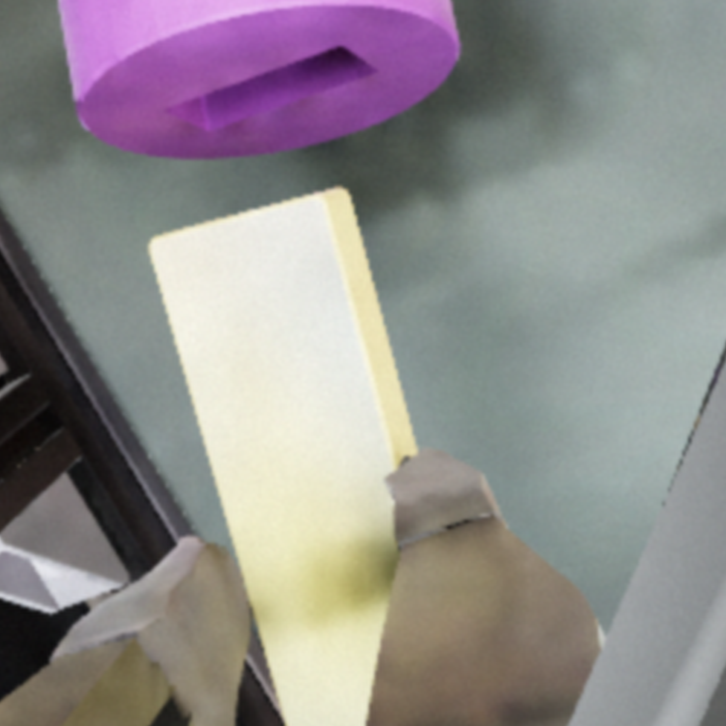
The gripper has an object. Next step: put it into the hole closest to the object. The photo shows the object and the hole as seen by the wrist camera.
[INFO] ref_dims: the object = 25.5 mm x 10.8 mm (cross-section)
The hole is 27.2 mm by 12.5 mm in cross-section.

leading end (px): [246, 212]
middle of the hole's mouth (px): [271, 90]
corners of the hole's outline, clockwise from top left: [161, 110], [342, 45], [379, 71], [207, 131]
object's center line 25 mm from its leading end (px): [296, 393]
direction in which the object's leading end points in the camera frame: [-0.26, -0.96, -0.14]
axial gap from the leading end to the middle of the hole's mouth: 16.7 mm
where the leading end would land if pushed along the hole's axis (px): [225, 93]
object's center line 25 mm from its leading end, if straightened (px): [280, 396]

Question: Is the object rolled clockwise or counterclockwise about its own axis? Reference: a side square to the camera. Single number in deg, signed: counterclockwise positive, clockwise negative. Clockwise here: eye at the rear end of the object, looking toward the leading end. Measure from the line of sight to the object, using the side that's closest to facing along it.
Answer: 22

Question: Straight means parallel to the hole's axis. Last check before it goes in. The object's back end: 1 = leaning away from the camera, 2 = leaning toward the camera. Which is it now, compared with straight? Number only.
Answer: 1

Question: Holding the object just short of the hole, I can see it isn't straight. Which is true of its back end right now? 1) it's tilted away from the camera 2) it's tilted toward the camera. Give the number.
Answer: 1

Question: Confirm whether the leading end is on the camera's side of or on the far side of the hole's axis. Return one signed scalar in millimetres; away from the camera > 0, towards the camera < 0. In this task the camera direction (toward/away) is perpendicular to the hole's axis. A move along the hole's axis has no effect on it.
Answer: -2.0

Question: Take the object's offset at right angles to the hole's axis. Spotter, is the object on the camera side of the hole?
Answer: Yes

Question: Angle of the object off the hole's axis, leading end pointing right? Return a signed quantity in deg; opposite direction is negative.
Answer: -5

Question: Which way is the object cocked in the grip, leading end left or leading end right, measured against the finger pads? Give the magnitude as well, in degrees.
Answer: right, 5 degrees

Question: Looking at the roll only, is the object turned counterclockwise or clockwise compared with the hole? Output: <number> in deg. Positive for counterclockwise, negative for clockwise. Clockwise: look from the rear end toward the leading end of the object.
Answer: -3

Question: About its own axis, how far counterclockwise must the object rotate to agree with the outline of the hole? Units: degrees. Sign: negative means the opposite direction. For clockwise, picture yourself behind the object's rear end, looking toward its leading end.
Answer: 3
